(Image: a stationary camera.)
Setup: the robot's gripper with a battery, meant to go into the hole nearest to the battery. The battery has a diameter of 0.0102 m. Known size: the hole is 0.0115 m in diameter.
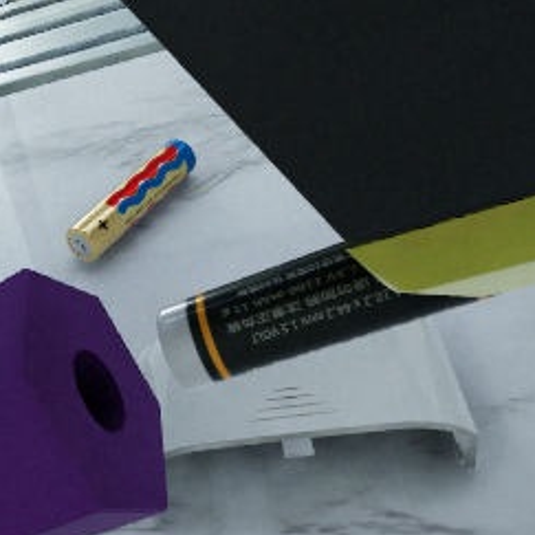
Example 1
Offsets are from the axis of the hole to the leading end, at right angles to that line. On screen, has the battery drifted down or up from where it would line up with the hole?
Up
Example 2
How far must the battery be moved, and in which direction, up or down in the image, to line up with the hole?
1 mm down
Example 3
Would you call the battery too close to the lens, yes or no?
Yes
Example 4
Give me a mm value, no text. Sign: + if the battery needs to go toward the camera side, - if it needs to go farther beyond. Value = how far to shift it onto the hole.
-2
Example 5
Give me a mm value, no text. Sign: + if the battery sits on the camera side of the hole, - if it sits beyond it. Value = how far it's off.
2
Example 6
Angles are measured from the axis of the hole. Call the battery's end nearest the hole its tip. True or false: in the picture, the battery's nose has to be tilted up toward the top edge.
False
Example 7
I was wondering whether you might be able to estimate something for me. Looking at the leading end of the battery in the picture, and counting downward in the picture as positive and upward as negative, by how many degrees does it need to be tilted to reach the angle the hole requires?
+6.0°
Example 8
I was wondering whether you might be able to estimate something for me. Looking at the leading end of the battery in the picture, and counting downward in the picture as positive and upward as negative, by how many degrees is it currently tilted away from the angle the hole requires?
-6.0°
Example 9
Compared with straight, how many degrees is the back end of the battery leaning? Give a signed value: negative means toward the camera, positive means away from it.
+5.0°
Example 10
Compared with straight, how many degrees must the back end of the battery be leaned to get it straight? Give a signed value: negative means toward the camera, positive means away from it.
-5.0°
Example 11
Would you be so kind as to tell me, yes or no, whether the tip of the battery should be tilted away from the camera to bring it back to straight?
Yes
